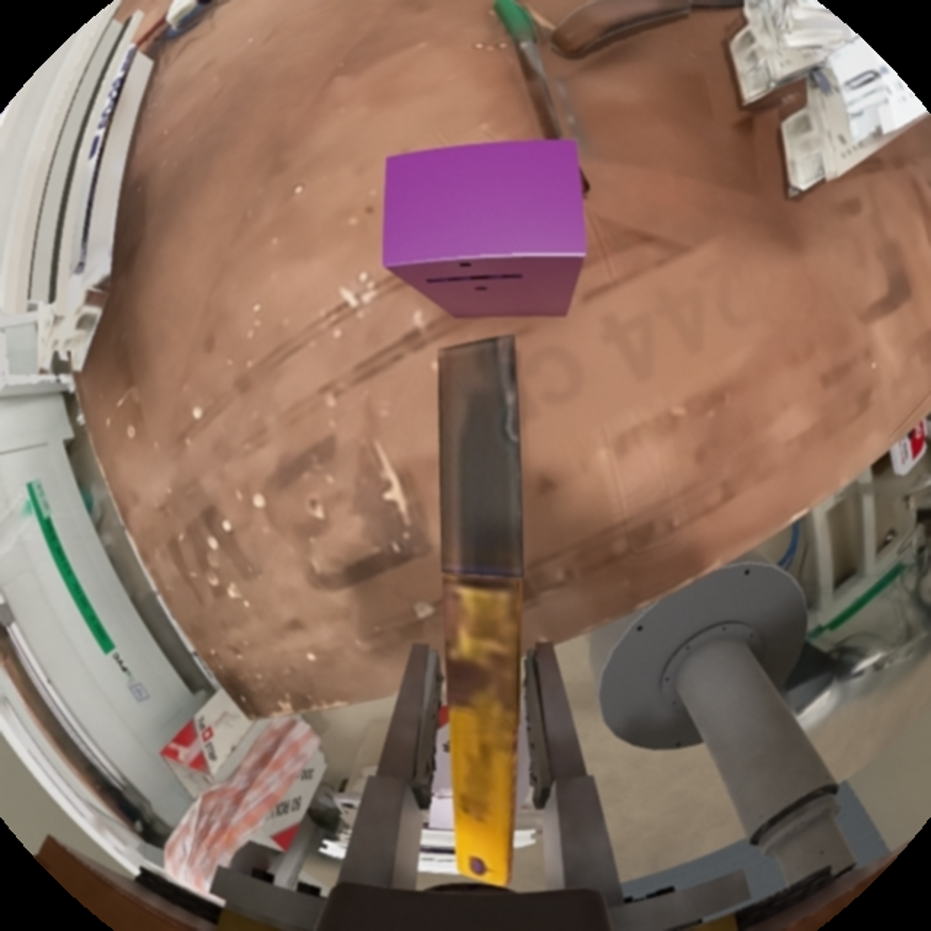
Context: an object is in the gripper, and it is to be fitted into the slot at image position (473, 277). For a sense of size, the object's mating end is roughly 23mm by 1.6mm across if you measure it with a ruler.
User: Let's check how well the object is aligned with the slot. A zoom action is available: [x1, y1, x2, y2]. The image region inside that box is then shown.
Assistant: [200, 210, 670, 680]
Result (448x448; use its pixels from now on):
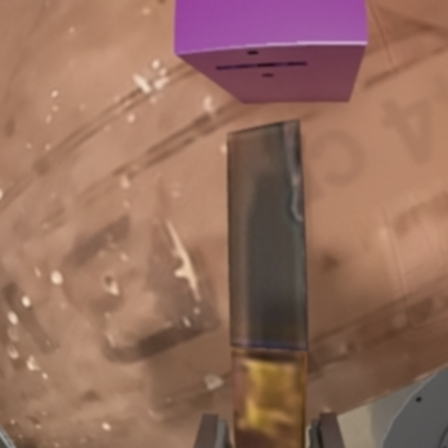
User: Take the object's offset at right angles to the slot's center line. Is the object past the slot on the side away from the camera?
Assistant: Yes
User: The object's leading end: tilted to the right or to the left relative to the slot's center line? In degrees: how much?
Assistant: 1 deg left
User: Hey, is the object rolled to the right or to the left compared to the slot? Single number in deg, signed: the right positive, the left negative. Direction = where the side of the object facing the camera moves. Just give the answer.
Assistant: -16
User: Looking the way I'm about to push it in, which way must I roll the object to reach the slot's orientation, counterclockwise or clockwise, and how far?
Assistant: Clockwise, 16°.
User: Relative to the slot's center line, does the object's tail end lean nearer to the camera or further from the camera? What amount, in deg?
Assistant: 16 deg nearer
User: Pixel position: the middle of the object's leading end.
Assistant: [262, 126]
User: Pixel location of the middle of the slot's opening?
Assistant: [261, 65]
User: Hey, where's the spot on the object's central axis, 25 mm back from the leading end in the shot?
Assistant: [264, 210]
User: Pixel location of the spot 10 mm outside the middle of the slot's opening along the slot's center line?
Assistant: [261, 100]
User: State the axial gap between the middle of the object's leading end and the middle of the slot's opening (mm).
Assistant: 16.0
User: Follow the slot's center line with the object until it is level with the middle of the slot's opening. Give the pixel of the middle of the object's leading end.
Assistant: [261, 72]
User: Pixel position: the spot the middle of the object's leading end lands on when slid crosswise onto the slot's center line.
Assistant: [261, 122]
